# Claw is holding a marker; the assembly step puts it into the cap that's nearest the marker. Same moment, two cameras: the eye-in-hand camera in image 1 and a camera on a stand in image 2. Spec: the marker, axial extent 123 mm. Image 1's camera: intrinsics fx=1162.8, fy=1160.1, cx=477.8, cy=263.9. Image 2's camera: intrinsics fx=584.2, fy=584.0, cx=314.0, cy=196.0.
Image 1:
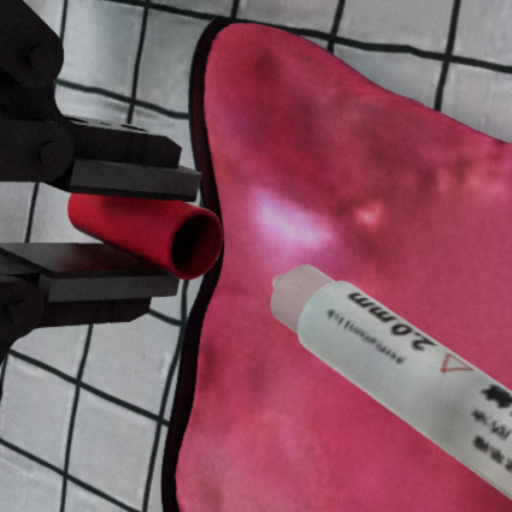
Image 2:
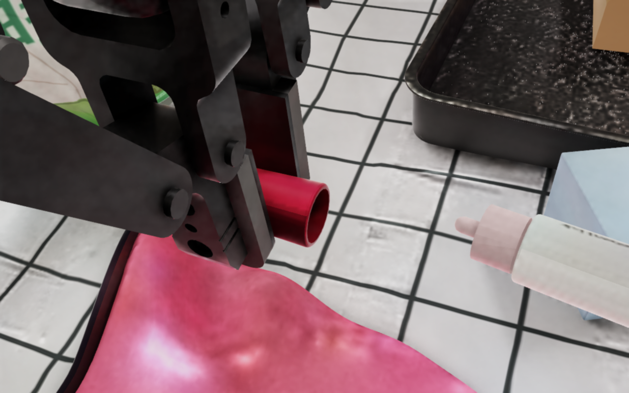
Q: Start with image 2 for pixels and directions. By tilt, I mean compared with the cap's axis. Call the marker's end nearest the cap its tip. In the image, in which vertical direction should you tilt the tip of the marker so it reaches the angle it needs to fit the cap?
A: Down

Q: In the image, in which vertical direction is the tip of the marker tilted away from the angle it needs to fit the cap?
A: Up

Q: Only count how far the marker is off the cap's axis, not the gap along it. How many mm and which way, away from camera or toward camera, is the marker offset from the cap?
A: 6.2 mm toward the camera.

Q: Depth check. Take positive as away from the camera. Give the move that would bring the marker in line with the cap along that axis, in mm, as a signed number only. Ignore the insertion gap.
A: +6.2

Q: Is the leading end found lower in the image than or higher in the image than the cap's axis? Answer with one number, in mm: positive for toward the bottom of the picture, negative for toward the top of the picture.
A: -6.9

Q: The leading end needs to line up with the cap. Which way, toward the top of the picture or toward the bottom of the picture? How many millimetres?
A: down, 6.9 mm

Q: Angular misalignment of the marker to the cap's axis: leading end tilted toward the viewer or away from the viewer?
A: away

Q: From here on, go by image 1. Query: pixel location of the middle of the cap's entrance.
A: (196, 245)

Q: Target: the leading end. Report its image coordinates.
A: (276, 279)

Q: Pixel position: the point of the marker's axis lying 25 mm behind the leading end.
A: (360, 338)

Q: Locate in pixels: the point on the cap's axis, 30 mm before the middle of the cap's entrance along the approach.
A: (295, 284)

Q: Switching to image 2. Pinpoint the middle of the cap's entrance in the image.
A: (318, 215)

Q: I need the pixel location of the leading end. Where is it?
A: (455, 221)

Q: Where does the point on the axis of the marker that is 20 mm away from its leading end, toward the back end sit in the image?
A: (547, 255)

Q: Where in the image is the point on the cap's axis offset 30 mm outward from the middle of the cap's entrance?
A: (438, 249)

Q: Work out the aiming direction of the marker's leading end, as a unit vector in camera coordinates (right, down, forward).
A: [-0.83, -0.33, 0.44]

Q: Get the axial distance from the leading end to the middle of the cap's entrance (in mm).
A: 32.6 mm

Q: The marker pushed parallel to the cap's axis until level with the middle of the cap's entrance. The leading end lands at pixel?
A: (318, 186)

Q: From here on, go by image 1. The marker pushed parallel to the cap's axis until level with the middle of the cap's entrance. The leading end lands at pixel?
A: (166, 236)

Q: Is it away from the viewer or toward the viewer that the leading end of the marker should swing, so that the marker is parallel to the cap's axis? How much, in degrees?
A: toward, 1°
